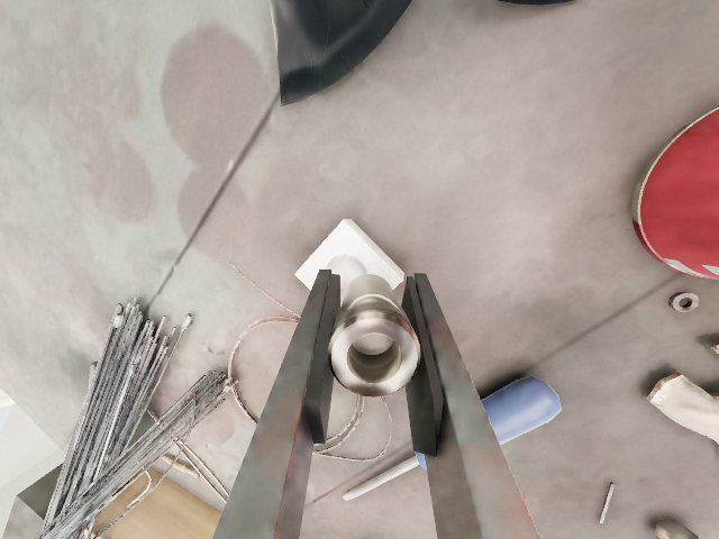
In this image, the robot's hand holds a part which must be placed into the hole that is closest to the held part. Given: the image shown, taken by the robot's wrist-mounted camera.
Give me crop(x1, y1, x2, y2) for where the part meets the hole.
crop(240, 220, 450, 430)
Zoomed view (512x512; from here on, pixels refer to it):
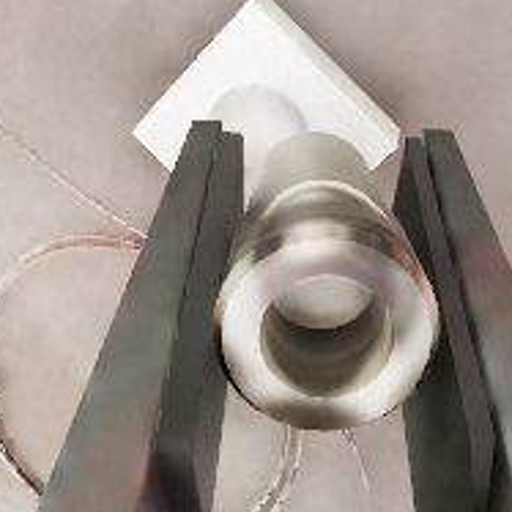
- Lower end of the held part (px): (313, 189)
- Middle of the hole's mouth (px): (256, 136)
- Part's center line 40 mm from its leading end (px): (327, 312)
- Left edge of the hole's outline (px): (204, 133)
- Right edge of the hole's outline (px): (309, 139)
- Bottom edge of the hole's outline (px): (256, 188)
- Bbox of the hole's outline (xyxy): [205, 83, 308, 187]
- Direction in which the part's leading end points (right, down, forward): [0.01, -0.19, 0.98]
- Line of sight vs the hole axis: 21°
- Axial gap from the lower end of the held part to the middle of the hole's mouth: 23.2 mm
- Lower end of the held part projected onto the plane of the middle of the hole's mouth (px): (332, 152)
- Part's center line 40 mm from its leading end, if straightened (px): (244, 318)
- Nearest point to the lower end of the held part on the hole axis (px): (219, 168)
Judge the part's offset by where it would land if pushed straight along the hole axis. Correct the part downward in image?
No
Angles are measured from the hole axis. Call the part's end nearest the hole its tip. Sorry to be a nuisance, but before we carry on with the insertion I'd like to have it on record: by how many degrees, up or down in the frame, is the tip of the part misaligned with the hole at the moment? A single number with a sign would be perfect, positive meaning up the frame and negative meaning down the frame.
-2°
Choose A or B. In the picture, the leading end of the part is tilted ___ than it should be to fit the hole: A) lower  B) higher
A
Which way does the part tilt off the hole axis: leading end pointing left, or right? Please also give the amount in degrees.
Left, 12°
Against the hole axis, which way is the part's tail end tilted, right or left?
Right
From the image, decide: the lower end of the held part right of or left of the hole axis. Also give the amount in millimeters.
Right, 16.8 mm
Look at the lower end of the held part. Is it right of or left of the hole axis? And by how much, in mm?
Right, 16.8 mm
